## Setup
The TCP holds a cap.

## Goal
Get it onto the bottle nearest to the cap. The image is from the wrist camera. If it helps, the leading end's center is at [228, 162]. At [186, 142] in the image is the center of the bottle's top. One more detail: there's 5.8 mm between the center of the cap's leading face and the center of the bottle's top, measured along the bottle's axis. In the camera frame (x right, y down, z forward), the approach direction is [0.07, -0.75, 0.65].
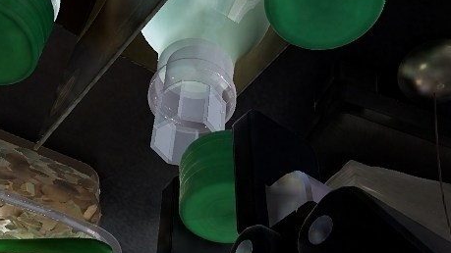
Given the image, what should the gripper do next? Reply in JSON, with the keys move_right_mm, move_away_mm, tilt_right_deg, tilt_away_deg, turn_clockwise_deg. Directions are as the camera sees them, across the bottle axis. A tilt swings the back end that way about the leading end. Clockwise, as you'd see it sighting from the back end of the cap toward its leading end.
{"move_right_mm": -11.4, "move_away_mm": -0.1, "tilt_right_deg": -3, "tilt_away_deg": 2, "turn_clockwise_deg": 0}
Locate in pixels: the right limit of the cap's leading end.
[276, 164]
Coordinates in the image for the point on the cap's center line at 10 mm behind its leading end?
[229, 190]
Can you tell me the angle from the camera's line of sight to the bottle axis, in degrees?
45
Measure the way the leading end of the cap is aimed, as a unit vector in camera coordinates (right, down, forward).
[0.01, -0.73, 0.68]
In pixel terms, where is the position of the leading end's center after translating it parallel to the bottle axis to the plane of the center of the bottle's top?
[229, 146]
